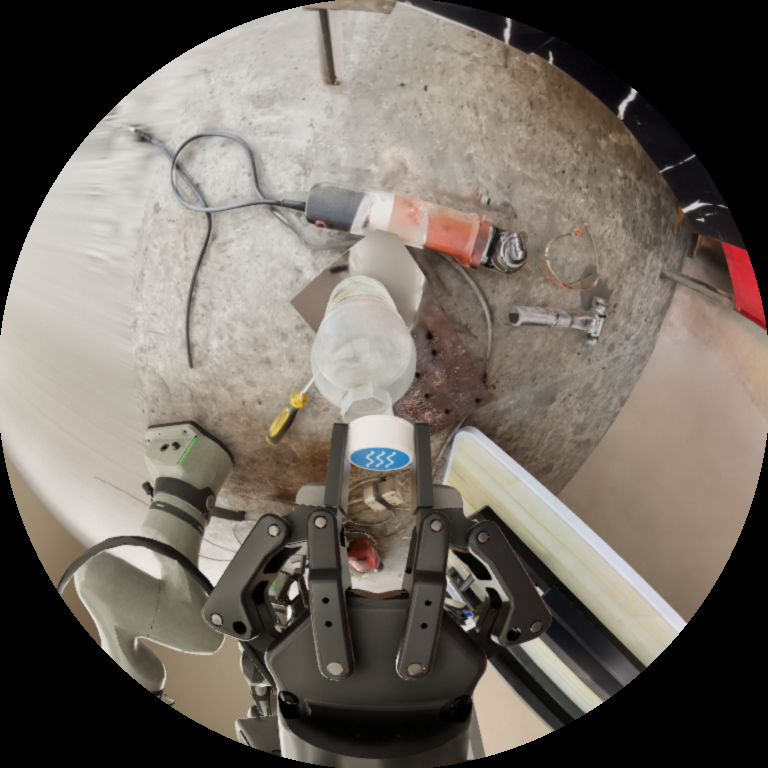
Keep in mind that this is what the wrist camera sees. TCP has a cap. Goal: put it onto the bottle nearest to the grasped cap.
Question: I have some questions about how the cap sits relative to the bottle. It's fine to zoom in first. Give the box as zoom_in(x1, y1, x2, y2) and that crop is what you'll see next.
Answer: zoom_in(300, 370, 420, 490)
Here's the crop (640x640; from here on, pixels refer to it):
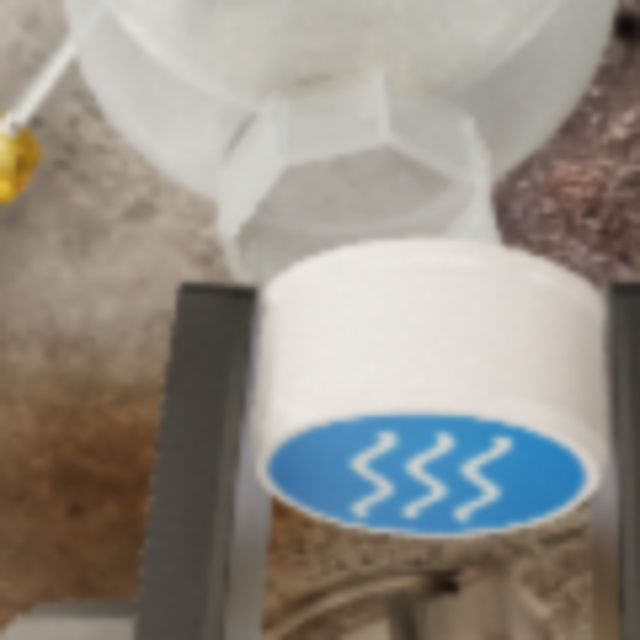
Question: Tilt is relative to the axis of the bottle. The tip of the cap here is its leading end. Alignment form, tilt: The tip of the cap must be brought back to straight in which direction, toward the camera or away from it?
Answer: The tip must be brought back 19° away from the camera.
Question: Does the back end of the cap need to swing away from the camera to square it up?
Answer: No
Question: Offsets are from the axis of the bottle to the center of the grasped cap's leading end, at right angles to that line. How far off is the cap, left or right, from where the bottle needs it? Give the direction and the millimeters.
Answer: 5.3 mm right
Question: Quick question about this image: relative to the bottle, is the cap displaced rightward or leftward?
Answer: It's displaced rightward.
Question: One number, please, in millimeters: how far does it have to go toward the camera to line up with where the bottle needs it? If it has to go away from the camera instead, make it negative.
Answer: +4.7 mm
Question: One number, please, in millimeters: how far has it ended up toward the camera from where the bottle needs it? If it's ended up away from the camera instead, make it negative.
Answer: -4.7 mm
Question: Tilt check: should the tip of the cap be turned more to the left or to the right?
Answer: left
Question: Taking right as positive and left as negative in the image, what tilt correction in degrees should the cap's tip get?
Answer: -8°
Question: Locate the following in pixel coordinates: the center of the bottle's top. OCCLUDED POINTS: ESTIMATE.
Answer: (362, 250)
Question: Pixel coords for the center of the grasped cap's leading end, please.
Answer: (432, 332)
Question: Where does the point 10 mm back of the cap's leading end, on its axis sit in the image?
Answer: (429, 436)
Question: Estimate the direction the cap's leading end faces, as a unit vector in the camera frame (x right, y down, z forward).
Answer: [0.02, -0.78, 0.62]
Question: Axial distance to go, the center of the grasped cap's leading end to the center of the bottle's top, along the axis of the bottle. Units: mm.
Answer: 6.9 mm
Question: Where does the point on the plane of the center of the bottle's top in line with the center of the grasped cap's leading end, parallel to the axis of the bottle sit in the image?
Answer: (425, 282)
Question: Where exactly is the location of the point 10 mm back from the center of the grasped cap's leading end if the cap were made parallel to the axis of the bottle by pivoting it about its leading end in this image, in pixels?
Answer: (444, 412)
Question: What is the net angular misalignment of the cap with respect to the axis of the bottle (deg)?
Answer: 21 deg
